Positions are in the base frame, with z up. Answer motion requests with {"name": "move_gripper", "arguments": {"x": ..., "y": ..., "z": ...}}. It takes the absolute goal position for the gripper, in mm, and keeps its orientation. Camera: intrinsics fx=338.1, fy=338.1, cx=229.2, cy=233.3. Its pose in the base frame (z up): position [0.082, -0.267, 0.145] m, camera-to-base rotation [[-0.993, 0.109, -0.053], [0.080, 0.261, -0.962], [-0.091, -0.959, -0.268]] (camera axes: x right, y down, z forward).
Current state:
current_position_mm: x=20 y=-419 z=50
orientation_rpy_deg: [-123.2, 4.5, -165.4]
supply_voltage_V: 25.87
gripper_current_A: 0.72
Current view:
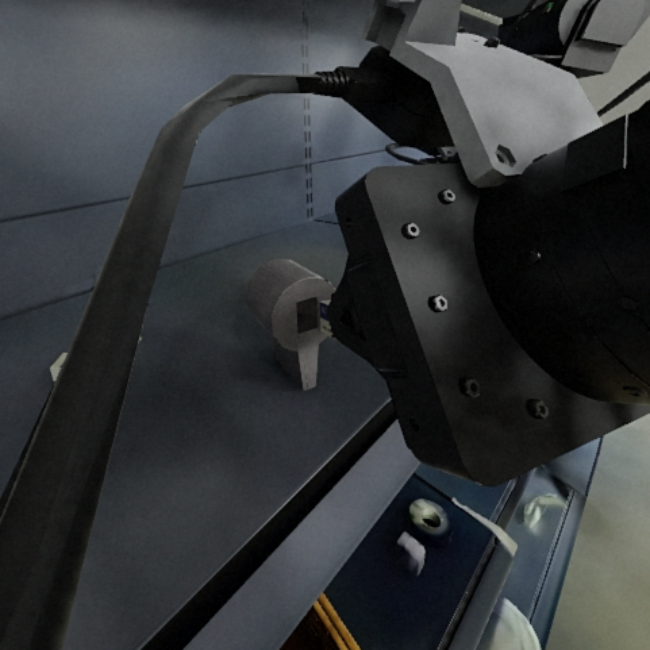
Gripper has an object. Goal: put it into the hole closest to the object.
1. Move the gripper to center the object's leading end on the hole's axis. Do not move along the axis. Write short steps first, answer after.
Now at x=20 y=-419 z=50
Move by x=10 y=3 z=1
x: 20 + 10 = 30
y: -419 + 3 = -416
z: 50 + 1 = 51
Answer: {"name": "move_gripper", "arguments": {"x": 30, "y": -416, "z": 51}}
